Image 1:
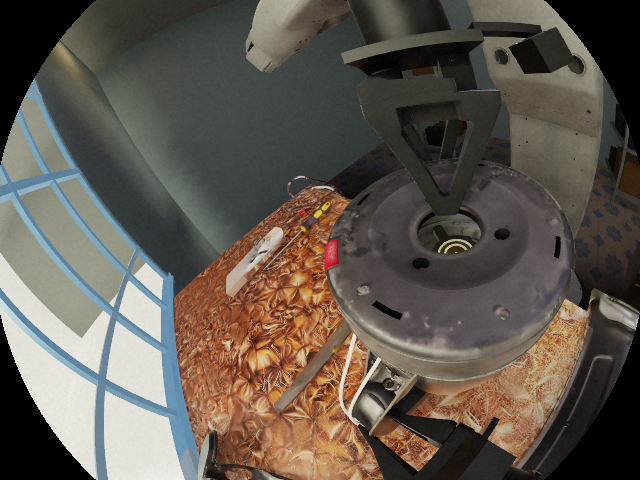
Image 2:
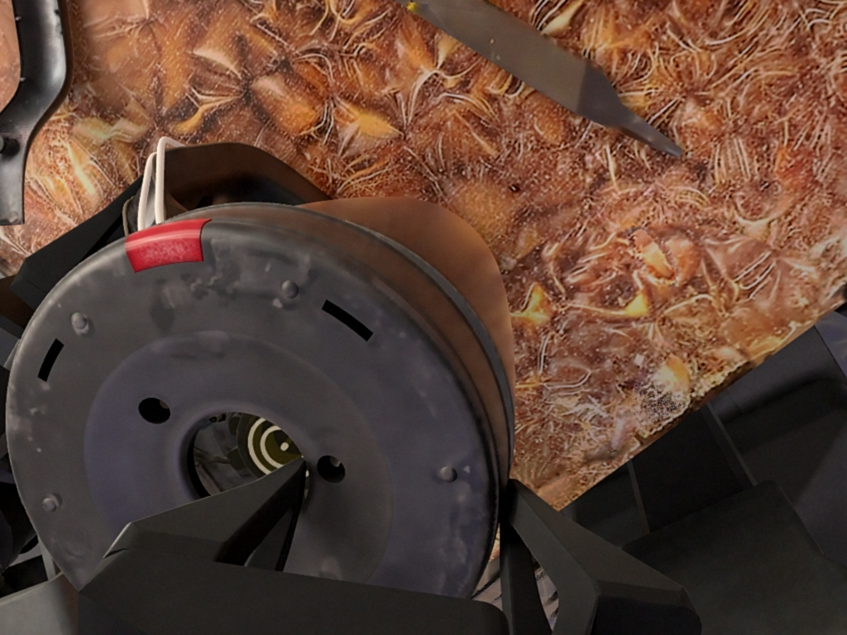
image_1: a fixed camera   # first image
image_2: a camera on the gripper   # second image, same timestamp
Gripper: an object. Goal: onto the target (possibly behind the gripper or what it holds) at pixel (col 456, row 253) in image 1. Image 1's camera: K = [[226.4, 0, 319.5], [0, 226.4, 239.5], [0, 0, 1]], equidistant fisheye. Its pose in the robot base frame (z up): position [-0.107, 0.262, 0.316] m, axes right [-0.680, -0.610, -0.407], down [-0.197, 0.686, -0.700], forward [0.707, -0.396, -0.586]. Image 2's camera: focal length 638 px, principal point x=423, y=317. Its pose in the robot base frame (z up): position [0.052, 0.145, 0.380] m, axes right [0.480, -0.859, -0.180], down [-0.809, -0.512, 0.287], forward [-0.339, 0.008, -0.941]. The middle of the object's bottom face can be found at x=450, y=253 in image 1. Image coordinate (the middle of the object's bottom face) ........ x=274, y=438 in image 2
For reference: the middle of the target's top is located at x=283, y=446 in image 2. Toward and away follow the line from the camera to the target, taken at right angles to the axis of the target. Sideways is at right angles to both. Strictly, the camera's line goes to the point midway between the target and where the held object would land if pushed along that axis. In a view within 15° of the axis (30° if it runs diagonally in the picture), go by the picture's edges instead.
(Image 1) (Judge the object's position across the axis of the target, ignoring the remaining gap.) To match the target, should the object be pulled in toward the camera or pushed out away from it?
Pushed out

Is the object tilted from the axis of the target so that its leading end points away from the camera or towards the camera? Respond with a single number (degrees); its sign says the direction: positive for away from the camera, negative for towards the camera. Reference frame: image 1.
0

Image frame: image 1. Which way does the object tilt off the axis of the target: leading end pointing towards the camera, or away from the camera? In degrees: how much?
0°
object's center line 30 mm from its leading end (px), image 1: x=448, y=216
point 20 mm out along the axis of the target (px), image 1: x=456, y=231
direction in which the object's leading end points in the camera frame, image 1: [0.41, 0.70, 0.58]
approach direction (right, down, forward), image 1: [0.41, 0.70, 0.59]
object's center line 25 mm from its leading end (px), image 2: x=240, y=478
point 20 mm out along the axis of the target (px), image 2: x=258, y=478
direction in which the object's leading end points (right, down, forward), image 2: [0.17, -0.28, 0.94]
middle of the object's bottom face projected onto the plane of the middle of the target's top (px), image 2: x=278, y=434
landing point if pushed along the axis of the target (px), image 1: x=450, y=256

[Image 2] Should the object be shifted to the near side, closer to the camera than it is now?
No

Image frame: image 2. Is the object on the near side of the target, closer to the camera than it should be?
Yes
